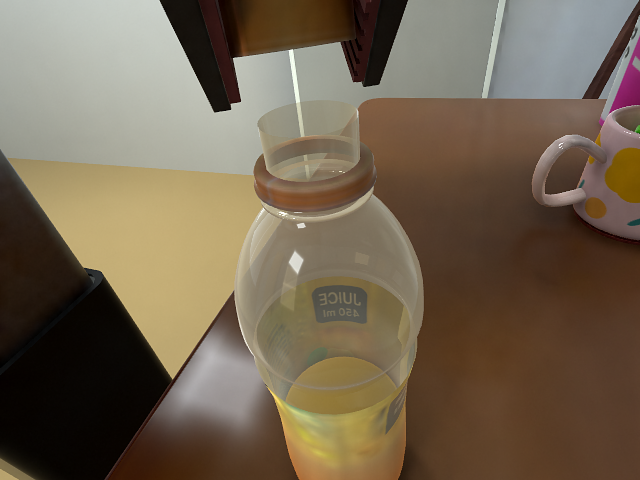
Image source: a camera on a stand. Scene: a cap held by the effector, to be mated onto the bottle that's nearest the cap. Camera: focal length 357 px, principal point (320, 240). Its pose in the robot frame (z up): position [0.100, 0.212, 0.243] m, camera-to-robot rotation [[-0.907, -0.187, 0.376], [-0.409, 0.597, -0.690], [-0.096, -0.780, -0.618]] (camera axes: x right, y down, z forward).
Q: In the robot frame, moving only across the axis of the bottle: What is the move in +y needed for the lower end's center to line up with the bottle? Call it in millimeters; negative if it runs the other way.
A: 8
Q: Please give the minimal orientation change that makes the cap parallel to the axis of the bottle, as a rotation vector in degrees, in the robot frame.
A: [-7, -6, 0]
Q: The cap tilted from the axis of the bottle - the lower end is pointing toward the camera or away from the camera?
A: toward
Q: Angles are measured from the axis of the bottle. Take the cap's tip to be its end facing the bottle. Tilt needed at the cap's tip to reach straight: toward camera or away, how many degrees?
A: Away, 9°
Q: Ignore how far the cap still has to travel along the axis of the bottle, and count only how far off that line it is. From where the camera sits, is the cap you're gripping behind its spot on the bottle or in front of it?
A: Behind
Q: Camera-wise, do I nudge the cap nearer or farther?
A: nearer
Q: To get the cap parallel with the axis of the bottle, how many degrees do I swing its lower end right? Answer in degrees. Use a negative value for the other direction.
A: -1
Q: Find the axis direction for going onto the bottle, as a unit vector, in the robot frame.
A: [0.00, 0.00, -1.00]
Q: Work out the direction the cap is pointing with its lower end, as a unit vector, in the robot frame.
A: [-0.10, 0.12, -0.99]
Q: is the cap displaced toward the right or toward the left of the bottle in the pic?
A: toward the left
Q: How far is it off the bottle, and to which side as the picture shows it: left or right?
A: 2 mm to the left
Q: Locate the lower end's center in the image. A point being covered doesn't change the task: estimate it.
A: (292, 48)
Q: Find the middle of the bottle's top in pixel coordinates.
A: (312, 157)
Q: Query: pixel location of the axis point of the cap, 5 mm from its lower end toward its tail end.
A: (288, 25)
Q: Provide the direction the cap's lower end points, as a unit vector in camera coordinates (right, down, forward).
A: [0.13, 0.86, 0.49]
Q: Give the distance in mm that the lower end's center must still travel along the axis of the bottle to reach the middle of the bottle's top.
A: 26 mm
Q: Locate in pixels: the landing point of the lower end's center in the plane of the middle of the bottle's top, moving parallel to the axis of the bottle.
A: (304, 144)
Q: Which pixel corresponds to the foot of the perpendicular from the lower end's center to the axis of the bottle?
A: (300, 55)
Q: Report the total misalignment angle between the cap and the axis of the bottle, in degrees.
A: 9°
